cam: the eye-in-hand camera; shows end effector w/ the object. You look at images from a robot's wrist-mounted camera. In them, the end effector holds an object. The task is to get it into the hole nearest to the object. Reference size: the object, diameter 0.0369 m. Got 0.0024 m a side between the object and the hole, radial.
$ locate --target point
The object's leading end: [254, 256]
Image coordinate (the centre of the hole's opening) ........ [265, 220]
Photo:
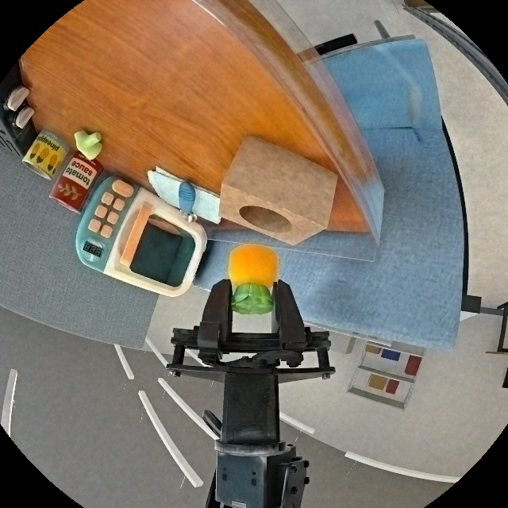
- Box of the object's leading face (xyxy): [230, 243, 277, 266]
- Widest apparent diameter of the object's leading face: 47 px
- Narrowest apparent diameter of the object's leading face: 23 px
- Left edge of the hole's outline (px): [239, 211]
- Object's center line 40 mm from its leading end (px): [251, 306]
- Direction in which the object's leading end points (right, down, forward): [0.05, -0.87, 0.50]
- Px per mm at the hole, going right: 1.3
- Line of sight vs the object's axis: 61°
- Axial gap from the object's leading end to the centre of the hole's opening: 25.8 mm
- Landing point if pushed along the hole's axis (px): [264, 226]
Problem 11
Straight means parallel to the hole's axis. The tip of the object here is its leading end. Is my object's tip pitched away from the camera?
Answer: Yes.
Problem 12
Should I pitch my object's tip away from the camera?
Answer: No.
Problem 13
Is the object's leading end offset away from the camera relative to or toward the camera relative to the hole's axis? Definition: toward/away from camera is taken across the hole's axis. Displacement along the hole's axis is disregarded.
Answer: Away
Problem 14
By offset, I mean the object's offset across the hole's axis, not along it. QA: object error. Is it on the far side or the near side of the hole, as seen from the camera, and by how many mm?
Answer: Far side, 12.7 mm
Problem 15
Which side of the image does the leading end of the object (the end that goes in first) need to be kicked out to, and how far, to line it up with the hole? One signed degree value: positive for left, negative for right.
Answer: -14°
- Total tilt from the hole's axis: 23°
